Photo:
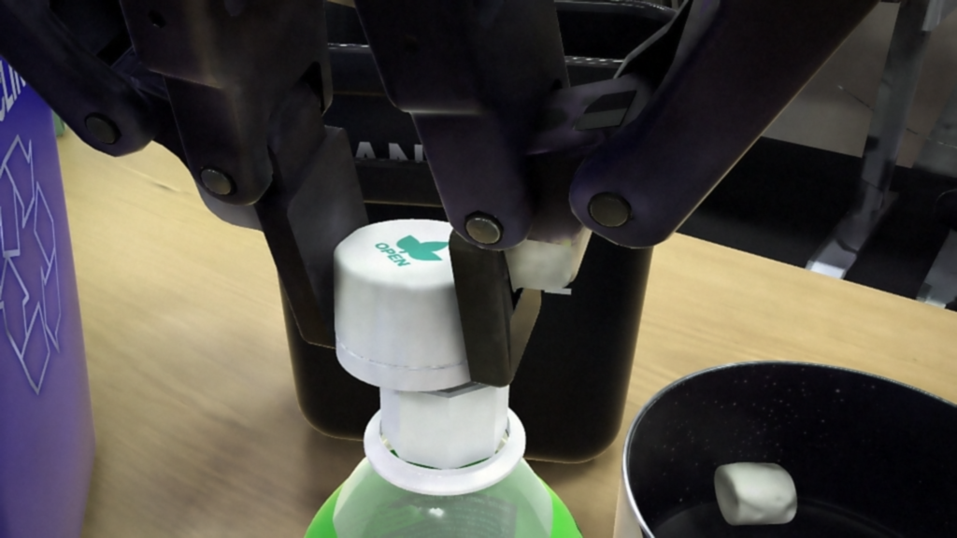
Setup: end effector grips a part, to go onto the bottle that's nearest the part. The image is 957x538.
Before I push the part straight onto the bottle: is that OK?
Not yet. Tilt the part's top 3 degrees closer to the camera, pivoting on its leading end. Shift the part 5.4 mm right and 1.1 mm farther from the camera. Then slide it straight on.
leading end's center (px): (416, 349)
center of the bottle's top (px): (445, 358)
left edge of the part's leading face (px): (335, 348)
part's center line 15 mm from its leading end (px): (417, 277)
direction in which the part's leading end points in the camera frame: [-0.04, 0.91, 0.42]
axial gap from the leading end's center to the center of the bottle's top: 2.9 mm
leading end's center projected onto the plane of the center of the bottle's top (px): (416, 362)
